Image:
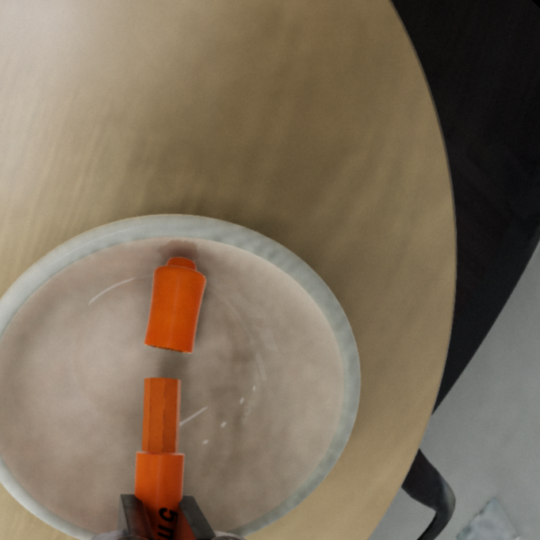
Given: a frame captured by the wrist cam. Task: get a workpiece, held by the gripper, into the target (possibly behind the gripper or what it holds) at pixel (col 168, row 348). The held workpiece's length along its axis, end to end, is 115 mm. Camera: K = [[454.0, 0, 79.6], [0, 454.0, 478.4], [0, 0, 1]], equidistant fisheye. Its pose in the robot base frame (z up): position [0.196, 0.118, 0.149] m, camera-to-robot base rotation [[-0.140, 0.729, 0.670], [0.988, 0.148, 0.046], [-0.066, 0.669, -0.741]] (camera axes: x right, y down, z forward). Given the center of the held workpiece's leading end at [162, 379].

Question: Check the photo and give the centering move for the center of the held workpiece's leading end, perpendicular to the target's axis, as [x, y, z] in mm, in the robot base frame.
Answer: [-2.3, -1.0, 4.6]

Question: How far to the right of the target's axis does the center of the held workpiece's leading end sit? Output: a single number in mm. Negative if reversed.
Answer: 0

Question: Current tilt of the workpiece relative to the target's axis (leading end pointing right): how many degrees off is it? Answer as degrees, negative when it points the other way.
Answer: -9

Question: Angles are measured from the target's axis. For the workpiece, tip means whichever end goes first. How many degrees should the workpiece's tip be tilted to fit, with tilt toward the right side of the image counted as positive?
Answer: 9°

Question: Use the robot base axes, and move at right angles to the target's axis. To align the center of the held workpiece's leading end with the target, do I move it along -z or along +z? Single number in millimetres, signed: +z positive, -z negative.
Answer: +5

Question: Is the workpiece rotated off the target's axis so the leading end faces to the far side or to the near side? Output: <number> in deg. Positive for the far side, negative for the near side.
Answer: +7

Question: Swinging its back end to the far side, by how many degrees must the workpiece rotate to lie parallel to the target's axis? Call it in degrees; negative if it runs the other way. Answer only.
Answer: +7

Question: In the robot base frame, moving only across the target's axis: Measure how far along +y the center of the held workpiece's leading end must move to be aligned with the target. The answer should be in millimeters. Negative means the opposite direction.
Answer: -1

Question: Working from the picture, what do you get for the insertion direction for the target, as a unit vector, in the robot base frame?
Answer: [-0.90, 0.00, -0.45]

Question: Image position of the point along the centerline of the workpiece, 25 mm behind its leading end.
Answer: [160, 447]

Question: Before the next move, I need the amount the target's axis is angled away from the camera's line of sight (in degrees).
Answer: 88

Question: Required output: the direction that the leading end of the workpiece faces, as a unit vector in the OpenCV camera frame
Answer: [0.03, -0.99, -0.14]

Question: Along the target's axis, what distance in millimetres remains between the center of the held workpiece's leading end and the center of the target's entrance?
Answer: 11 mm

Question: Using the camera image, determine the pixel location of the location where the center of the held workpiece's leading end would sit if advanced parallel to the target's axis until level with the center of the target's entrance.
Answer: [168, 349]
